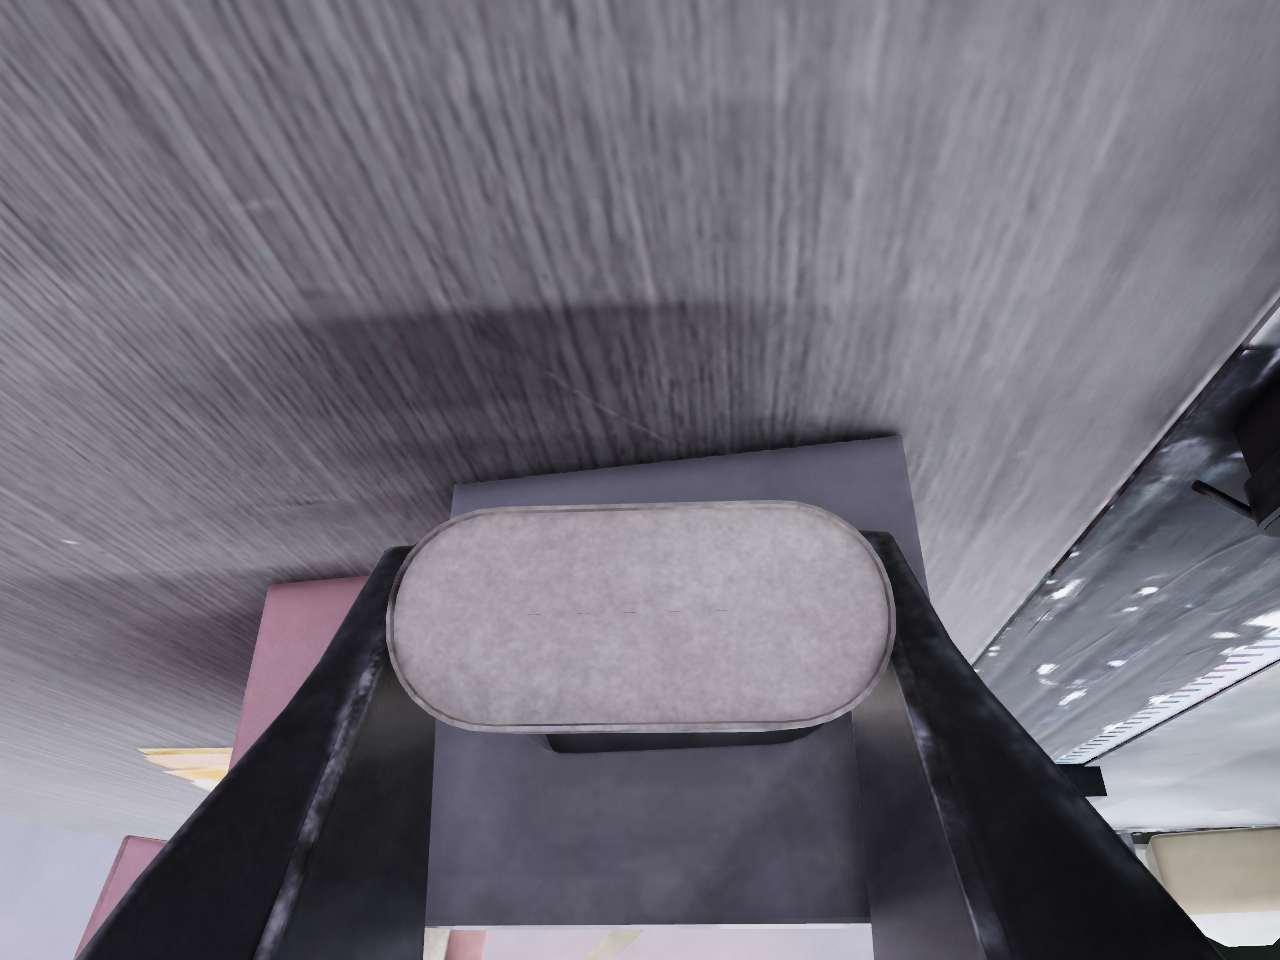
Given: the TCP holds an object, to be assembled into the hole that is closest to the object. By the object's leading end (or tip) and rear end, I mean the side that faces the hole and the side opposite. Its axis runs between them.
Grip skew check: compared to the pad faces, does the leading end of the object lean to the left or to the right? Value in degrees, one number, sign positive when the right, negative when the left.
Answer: 0
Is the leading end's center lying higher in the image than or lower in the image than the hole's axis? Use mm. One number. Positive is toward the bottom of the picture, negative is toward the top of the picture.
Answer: 3
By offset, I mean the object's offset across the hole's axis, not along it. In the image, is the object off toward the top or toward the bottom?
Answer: Bottom
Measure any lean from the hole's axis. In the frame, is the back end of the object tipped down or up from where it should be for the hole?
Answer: down
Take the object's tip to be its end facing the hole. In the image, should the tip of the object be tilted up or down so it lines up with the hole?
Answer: down
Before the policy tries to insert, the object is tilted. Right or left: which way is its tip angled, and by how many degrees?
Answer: Left, 9 degrees
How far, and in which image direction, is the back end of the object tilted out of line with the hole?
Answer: 9° to the right
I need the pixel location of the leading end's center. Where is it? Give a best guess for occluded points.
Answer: (649, 643)
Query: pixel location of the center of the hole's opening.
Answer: (670, 667)
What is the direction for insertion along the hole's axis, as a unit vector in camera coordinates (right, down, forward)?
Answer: [0.22, 0.47, 0.85]
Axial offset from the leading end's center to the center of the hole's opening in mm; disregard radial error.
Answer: 24 mm
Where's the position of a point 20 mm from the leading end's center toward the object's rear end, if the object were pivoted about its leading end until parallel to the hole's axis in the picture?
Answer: (625, 607)
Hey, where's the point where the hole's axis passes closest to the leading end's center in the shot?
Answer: (646, 630)
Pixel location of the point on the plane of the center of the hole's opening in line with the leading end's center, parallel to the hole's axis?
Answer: (673, 679)
